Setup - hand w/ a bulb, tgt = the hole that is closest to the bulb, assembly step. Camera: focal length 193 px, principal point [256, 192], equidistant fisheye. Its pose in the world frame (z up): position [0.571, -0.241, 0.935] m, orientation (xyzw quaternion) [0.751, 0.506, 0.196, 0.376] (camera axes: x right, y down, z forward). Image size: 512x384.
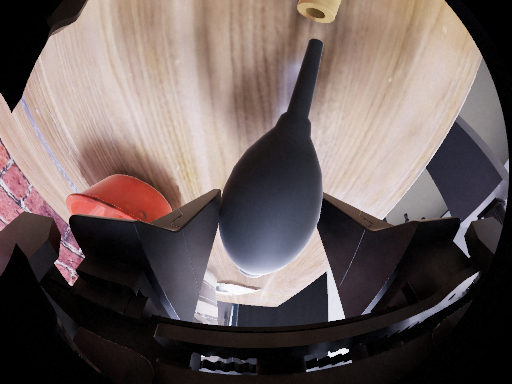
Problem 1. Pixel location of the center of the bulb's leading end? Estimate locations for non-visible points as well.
[316, 40]

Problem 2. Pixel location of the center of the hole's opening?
[315, 13]

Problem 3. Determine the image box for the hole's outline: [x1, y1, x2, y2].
[305, 7, 325, 18]

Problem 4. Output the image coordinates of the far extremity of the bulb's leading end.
[315, 42]

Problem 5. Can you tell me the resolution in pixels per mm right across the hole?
2.2

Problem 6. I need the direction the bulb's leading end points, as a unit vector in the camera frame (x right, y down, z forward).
[0.21, -0.86, -0.47]

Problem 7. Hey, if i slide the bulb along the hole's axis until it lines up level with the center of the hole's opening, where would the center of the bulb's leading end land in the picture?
[327, 13]

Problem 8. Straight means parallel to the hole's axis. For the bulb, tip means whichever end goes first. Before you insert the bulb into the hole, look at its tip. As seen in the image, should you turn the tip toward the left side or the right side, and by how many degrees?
The right side, 6 degrees

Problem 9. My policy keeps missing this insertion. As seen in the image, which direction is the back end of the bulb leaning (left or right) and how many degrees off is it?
Right, 6 degrees

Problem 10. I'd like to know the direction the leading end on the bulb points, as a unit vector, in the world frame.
[-0.76, 0.54, -0.37]

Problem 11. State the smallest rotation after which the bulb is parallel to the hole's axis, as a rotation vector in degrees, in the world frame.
[1, -2, -6]

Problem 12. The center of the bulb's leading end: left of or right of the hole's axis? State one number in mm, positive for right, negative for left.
4.9

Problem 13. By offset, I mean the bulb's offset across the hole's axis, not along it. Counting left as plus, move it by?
4.9 mm

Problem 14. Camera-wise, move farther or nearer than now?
Farther

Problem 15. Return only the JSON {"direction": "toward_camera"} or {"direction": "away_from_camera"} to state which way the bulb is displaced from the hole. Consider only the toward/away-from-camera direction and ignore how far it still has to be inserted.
{"direction": "toward_camera"}

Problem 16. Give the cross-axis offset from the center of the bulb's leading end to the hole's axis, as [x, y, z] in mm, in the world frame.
[-1.3, -4.3, -4.7]

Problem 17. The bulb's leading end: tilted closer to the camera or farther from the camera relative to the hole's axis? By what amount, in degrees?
2° closer

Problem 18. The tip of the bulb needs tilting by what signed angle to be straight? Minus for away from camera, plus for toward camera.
-2°
